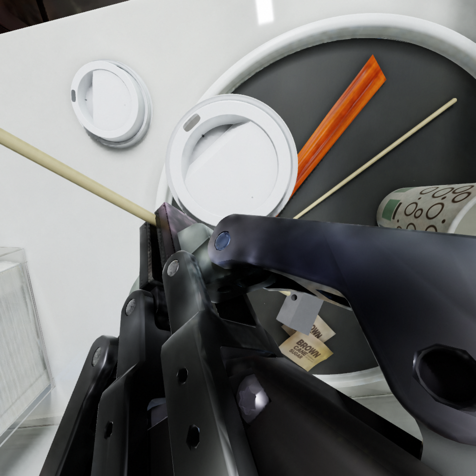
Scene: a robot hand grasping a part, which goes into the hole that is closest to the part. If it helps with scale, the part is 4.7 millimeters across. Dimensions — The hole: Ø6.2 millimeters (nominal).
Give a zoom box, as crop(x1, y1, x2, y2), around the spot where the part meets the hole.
crop(250, 240, 350, 340)
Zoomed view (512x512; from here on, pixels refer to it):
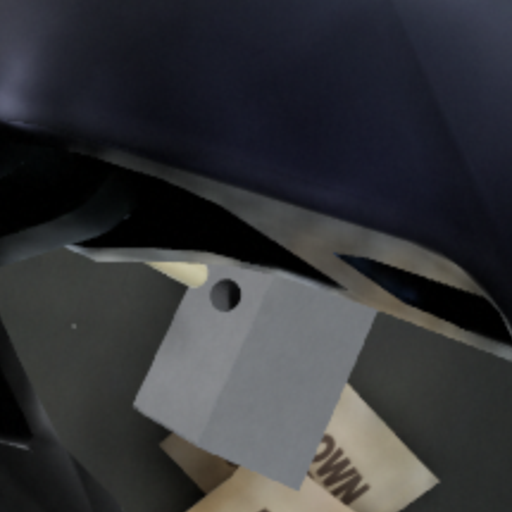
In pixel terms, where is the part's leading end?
[196, 274]
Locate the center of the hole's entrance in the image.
[225, 295]
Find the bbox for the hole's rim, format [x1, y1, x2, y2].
[210, 278, 241, 311]
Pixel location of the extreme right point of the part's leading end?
[209, 271]
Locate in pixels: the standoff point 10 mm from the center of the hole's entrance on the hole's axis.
[201, 279]
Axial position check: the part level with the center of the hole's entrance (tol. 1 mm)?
No
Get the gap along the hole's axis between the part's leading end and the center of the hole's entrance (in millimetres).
21.1 mm
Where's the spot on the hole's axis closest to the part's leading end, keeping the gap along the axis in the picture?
[173, 261]
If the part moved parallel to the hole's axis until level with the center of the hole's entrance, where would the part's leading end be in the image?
[247, 308]
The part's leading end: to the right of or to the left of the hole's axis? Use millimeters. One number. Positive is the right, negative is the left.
3.9
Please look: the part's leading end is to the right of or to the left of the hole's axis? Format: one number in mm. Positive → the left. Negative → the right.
-3.9
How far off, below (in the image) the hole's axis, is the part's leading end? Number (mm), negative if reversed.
3.3
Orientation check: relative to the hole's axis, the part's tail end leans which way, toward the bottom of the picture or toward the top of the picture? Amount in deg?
Hard to tell from this view: somewhere between 3° up and 40° down. I'd look again from closer, or from another side.
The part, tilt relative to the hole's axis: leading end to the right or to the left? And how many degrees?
Unclear from this view: somewhere between 16° left and 27° right. A closer look or another angle would help.
